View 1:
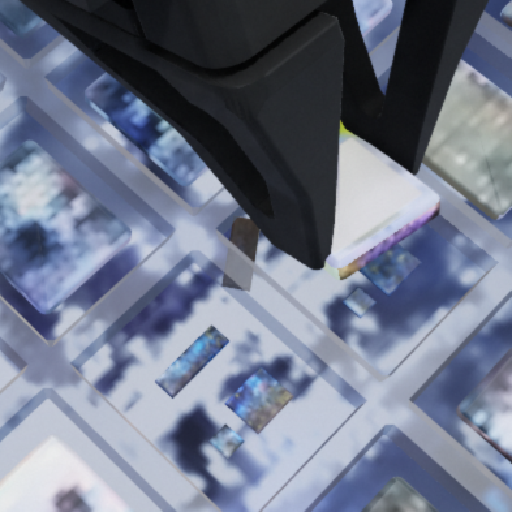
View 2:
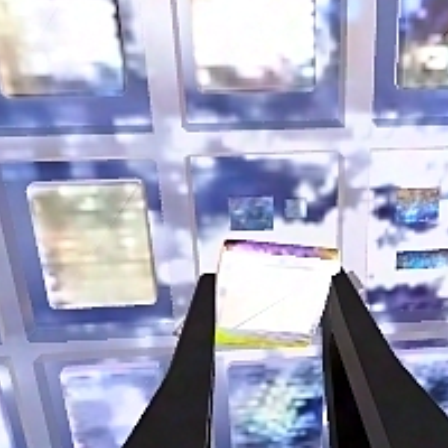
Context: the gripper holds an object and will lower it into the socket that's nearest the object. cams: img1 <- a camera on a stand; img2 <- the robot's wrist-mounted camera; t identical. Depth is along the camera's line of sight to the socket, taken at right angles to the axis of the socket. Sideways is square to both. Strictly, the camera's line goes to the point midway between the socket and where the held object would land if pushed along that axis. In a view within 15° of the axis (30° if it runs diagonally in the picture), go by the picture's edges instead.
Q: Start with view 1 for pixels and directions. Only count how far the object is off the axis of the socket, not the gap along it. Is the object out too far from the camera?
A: Yes
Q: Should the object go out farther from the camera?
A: No
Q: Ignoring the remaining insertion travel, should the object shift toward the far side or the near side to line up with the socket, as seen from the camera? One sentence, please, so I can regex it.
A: It should shift toward the near side.
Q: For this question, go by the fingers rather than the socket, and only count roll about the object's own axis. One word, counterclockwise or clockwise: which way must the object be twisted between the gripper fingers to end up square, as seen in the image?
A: counterclockwise
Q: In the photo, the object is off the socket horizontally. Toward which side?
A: The left side
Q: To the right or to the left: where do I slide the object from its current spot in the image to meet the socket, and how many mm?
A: To the right, 6.3 mm
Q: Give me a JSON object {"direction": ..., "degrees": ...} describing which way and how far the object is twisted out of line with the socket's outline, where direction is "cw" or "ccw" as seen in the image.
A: {"direction": "cw", "degrees": 11}
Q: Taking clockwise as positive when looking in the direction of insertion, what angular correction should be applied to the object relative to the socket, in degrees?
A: -11°
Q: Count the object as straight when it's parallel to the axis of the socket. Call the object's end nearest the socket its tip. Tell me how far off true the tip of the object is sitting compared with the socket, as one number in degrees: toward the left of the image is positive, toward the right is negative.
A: -21°
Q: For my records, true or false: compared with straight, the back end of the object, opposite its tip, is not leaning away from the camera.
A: False
